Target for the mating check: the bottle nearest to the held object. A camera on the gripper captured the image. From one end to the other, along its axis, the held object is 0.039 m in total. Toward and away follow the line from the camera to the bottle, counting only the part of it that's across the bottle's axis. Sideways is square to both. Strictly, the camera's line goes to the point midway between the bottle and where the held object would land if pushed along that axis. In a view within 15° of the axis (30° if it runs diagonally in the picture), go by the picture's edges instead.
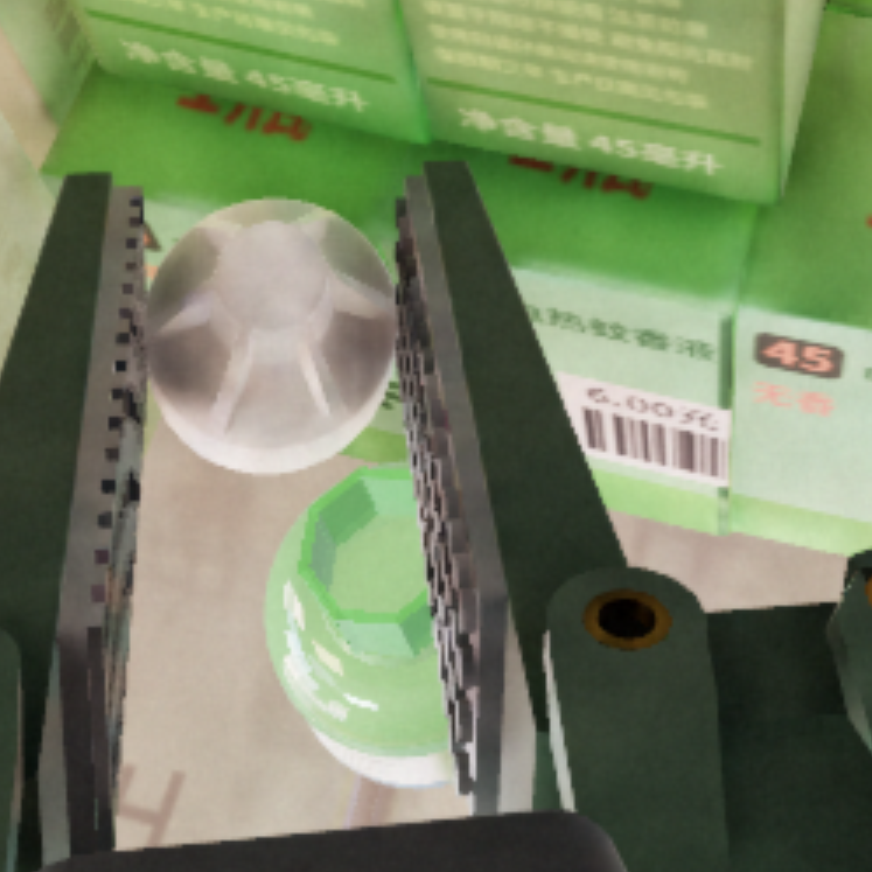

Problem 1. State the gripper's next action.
Swing the held object's upper end 4 degrees to the left and 16 degrees further from the camera, pivoting on its lower end. Move the held object 1.4 mm to the right and 8.1 mm nearer to the camera. Then push it straight on.
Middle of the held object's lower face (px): (271, 348)
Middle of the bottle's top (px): (379, 544)
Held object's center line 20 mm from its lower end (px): (271, 312)
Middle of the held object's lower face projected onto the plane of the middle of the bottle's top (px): (343, 496)
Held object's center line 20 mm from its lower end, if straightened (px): (234, 272)
